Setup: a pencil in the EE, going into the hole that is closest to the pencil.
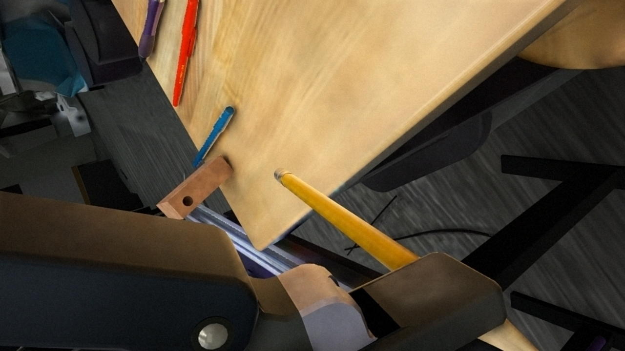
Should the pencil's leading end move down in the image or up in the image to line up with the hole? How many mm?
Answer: 1 mm down
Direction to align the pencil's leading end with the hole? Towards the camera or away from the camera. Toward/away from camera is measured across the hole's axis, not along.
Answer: towards
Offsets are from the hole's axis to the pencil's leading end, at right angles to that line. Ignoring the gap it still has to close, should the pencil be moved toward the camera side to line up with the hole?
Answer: Yes
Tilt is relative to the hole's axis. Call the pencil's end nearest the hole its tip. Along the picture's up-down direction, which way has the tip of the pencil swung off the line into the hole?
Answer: Upward
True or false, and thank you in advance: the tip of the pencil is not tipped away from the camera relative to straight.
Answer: False
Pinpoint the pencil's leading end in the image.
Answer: (280, 174)
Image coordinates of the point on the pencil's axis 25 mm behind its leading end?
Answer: (293, 183)
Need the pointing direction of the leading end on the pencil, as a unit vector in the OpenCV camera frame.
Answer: [-0.33, -0.19, 0.93]
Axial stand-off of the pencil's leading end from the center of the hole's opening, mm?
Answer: Hard to tell from this far: probably 149 to 190 mm. A closer look would help.
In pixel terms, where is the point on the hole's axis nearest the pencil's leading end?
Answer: (276, 177)
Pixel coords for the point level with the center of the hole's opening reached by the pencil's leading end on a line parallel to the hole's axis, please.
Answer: (190, 199)
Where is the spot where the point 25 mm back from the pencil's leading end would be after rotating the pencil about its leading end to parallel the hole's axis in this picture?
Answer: (303, 168)
